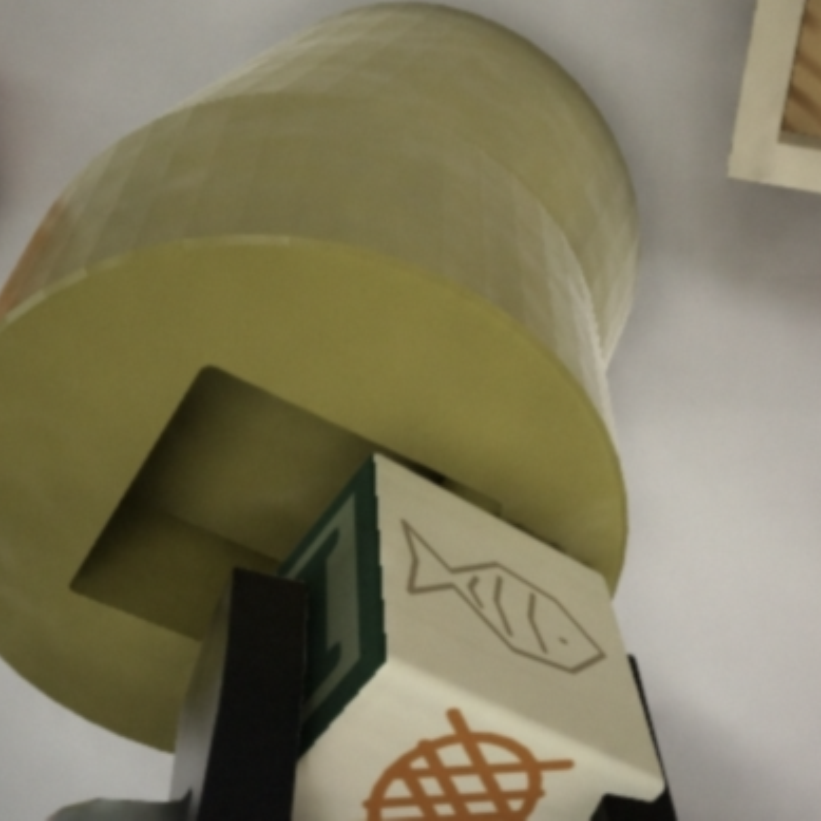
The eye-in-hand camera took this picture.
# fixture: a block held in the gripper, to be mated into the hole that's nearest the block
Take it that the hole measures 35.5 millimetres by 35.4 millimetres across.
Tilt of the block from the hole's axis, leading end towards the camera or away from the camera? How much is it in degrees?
4 deg away

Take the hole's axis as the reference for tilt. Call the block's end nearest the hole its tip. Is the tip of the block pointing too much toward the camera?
No

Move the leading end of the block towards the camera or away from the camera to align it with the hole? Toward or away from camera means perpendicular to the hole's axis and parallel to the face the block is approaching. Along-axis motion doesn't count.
towards

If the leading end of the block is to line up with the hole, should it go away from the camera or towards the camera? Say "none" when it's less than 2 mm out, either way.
none

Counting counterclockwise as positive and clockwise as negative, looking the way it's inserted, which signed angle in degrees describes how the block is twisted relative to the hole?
-5°

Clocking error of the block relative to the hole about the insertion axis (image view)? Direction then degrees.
CW 5 deg

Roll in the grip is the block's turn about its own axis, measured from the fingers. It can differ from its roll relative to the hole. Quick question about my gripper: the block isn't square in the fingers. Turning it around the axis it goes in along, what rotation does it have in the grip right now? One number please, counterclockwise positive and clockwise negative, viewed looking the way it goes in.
-15°

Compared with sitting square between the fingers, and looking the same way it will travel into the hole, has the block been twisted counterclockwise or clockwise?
clockwise

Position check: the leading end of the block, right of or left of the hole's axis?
right

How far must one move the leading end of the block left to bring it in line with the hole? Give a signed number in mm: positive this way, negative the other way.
14.3

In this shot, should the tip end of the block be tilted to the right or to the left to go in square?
It should be tilted to the right.

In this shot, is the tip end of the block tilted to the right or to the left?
It's tilted to the left.

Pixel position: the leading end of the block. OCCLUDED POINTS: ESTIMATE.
(410, 609)

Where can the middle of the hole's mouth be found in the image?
(283, 547)

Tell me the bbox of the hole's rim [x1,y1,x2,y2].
[66, 361, 506, 700]

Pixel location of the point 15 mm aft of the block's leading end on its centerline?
(418, 710)

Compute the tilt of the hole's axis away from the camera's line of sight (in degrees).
42

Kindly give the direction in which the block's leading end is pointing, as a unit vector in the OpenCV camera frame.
[-0.12, -0.51, 0.85]

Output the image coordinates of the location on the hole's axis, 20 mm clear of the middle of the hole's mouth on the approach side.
(260, 684)

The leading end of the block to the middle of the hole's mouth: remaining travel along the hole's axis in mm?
6.5 mm

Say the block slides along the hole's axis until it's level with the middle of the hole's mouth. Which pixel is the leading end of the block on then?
(412, 568)

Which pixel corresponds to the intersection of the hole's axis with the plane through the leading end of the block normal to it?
(276, 588)

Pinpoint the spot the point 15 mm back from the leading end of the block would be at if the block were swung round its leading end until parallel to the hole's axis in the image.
(406, 717)
